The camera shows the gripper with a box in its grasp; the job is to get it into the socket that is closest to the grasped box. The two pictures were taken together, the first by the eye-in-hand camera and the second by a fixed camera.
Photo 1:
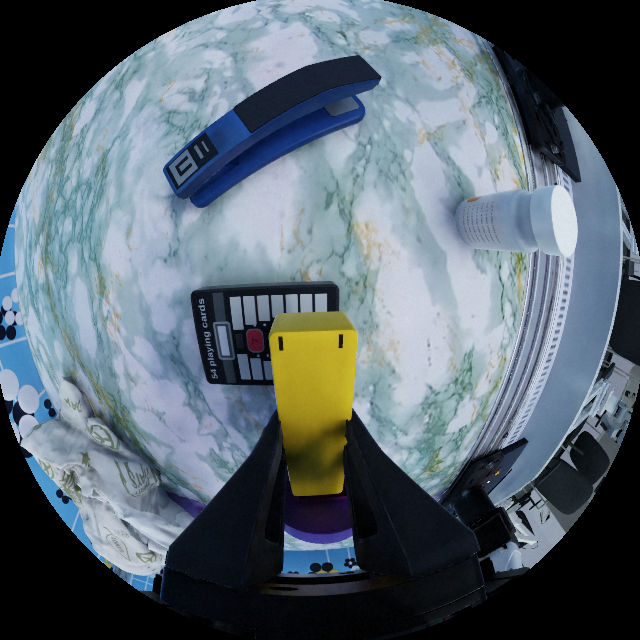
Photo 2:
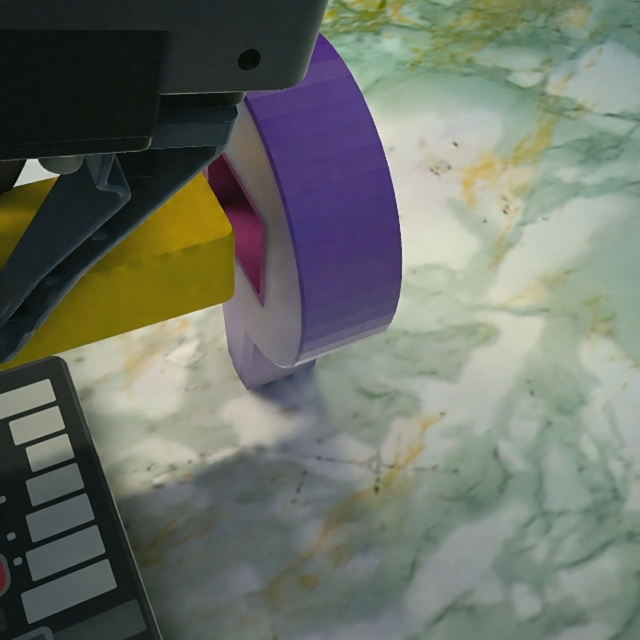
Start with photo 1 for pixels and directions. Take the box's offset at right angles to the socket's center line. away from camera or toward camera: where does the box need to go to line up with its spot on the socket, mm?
away from camera, 3.1 mm
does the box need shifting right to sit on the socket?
yes
